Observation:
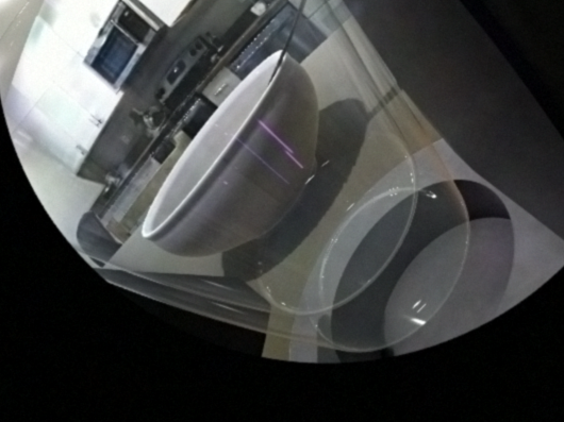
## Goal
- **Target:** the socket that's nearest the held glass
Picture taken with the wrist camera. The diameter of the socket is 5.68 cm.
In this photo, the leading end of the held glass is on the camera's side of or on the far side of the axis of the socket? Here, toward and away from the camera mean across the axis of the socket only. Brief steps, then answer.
Leading end at (381, 257), socket at (411, 275)
Gap along the axis ≈ 7.1 mm
Pushed straight in, it lands at (400, 270)
Its miss has a component of 12.1 px away from the camera
Scale that way ≈ 2.49 px/mm
Offset = 12.1 / 2.49 = 4.9 mm
=> Far side

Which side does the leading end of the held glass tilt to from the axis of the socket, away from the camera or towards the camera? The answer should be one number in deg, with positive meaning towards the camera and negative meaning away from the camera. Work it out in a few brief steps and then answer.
If it were straight, the held glass would be seen about 55° from end-on
It's seen about 47° from end-on
Its tail end leans 55 - 47 = 8° towards the camera, so its leading end points away from the camera
=> -8

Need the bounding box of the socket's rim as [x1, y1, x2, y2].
[331, 179, 513, 385]

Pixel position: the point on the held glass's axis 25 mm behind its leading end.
(311, 205)

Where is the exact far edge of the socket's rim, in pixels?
(361, 240)

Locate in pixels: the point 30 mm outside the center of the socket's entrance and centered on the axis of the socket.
(320, 211)

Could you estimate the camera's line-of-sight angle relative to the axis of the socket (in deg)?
50°

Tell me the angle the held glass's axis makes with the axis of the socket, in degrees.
8°
